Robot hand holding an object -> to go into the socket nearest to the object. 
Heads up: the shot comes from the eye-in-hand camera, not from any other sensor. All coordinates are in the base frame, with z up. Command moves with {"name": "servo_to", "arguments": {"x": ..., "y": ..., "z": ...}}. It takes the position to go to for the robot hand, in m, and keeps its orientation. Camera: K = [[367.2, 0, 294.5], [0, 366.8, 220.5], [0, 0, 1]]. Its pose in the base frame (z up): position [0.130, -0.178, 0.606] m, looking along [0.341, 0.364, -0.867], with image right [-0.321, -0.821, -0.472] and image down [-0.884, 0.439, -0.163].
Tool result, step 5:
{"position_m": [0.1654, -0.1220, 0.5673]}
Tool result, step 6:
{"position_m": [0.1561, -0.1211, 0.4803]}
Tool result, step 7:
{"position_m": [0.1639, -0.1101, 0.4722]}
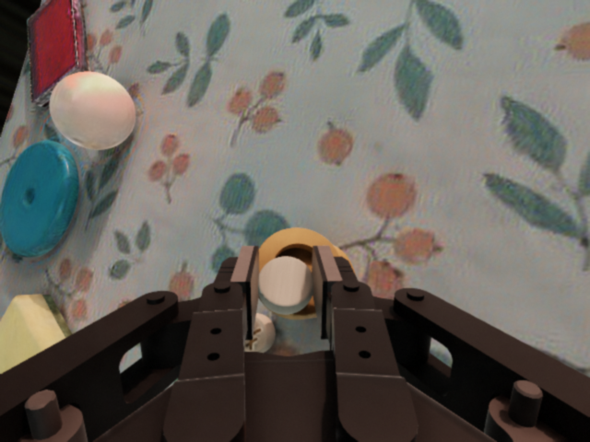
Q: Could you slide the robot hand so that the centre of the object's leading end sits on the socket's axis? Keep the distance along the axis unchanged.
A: {"name": "servo_to", "arguments": {"x": 0.1719, "y": -0.1179, "z": 0.4658}}

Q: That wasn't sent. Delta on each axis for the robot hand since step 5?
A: [-0.0015, 0.0119, -0.0951]

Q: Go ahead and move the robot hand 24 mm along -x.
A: {"name": "servo_to", "arguments": {"x": 0.1399, "y": -0.1101, "z": 0.4722}}
